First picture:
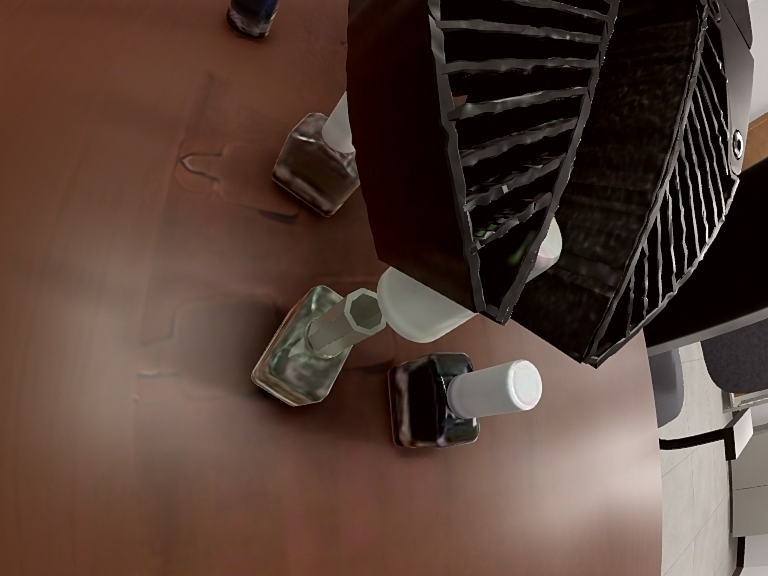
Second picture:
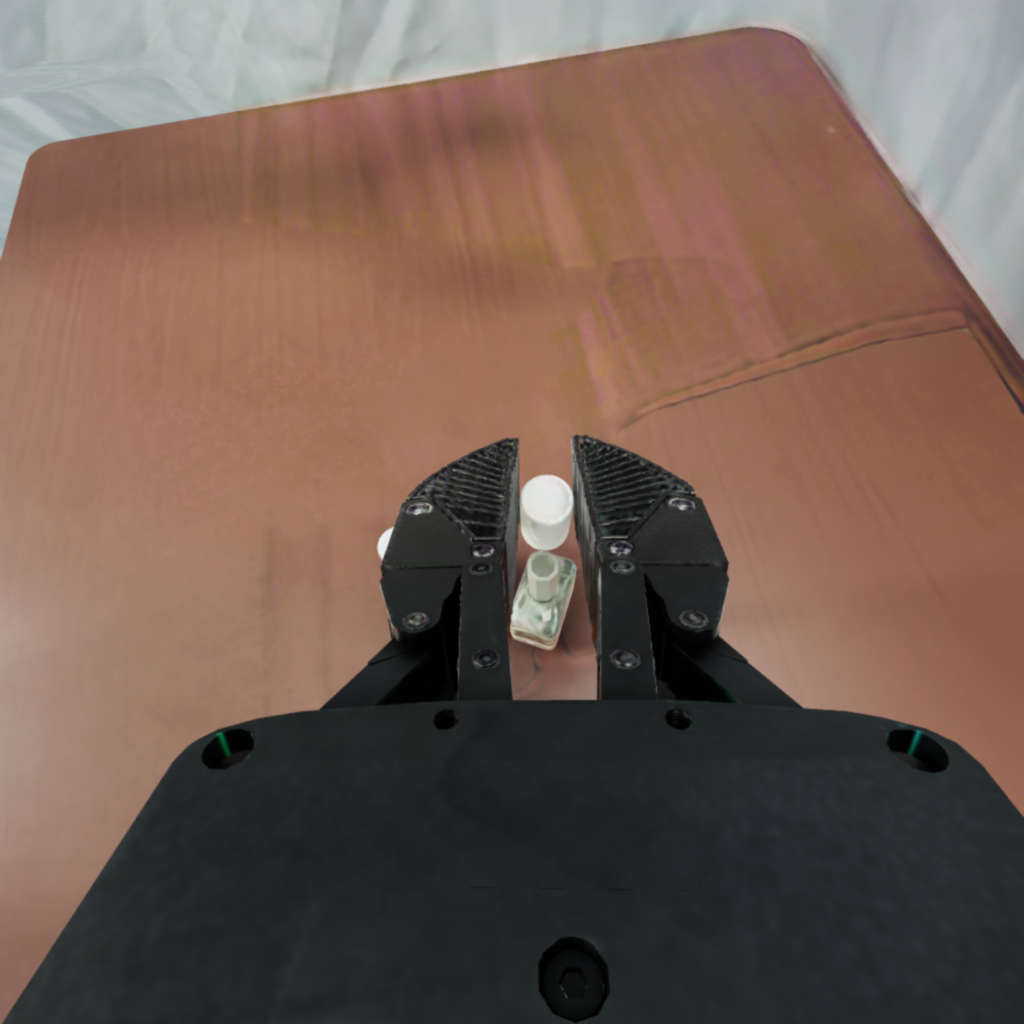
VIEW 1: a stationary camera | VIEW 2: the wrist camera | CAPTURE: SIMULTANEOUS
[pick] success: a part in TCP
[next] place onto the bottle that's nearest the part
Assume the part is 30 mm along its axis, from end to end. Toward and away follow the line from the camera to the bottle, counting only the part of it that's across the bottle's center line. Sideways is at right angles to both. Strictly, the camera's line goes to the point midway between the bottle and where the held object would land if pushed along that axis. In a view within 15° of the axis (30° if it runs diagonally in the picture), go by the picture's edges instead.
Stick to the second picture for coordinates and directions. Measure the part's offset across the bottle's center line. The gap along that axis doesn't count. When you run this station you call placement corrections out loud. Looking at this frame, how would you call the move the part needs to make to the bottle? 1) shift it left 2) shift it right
1
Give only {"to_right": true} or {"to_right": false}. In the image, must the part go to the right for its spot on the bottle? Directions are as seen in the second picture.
{"to_right": false}
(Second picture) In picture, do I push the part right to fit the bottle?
No
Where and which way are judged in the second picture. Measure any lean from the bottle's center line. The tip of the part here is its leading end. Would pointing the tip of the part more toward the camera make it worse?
No
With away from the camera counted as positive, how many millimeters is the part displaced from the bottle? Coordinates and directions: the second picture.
5.6 mm
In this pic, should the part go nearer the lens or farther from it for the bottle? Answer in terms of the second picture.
Nearer
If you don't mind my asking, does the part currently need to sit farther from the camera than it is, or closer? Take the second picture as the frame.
closer
